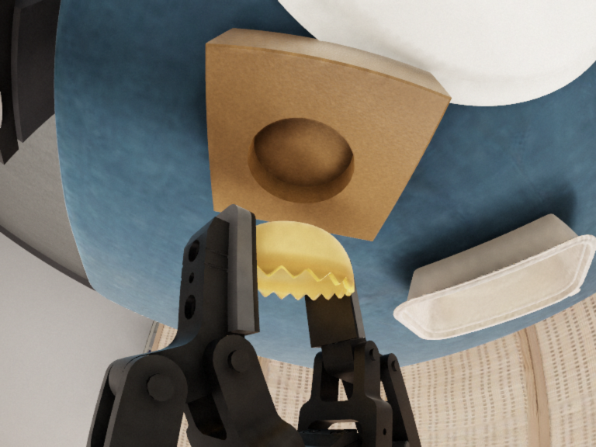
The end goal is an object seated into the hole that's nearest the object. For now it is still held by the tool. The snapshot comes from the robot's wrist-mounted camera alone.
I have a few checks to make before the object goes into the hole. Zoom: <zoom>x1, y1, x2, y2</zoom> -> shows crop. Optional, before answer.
<zoom>150, 40, 440, 330</zoom>
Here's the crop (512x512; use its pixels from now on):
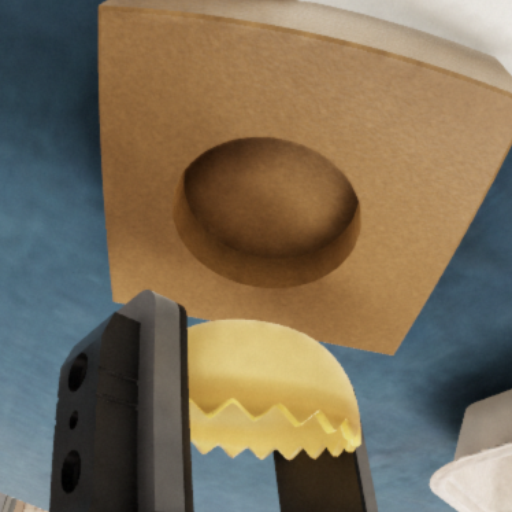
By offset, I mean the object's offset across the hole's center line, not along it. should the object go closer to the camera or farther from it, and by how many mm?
closer to the camera, 2.9 mm
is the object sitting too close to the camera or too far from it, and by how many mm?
too far from the camera, 2.9 mm
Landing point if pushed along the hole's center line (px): (267, 230)
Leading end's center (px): (248, 341)
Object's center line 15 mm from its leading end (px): (243, 411)
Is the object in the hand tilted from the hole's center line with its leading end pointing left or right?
Left
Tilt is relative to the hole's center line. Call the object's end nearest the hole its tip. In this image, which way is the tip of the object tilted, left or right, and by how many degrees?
Left, 5 degrees
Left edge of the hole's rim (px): (172, 206)
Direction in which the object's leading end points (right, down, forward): [0.07, -0.91, 0.40]
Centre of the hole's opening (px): (265, 221)
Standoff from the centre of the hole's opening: 37.1 mm
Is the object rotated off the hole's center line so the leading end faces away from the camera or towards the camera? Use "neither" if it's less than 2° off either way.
Towards
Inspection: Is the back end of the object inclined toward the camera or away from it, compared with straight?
The back end is inclined 16° away from the camera.
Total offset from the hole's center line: 3.0 mm
